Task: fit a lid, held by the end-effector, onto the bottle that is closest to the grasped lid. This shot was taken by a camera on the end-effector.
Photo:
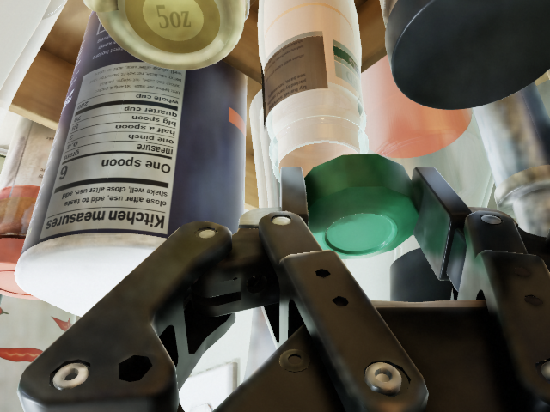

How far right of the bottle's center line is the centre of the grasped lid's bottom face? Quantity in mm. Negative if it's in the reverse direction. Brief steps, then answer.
Leading end at x=352, y=195, bottle at x=320, y=169
Gap along the axis ≈ 12.5 mm
Pushed straight on, it lands at x=349, y=166
Its miss has a component of 29.6 px right
Scale that way ≈ 2.75 px/mm
Offset = 29.6 / 2.75 = 10.8 mm
Answer: +10.8

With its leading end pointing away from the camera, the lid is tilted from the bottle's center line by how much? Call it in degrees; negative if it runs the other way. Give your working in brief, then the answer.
If it were straight, the lid would be seen about 59° from end-on
It's seen about 50° from end-on
Its rear end leans 59 - 50 = 9° closer to the camera, so its leading end points farther from the camera
Answer: +9

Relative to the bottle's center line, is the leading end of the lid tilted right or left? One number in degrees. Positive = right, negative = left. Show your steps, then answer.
Leading end at x=352, y=195
10 mm back along its center line: x=356, y=217
If it were straight, that would be at x=355, y=219
The difference has a component of 0.8 px right
At about 2.98 px/mm, that's 0.8 / 2.98 = 0.3 mm
Its rear end leans asin(0.3 / 10) = 2° that way, so its leading end points left
Answer: -2
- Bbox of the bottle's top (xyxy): [273, 140, 367, 194]
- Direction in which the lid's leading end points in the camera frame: [-0.02, -0.77, 0.64]
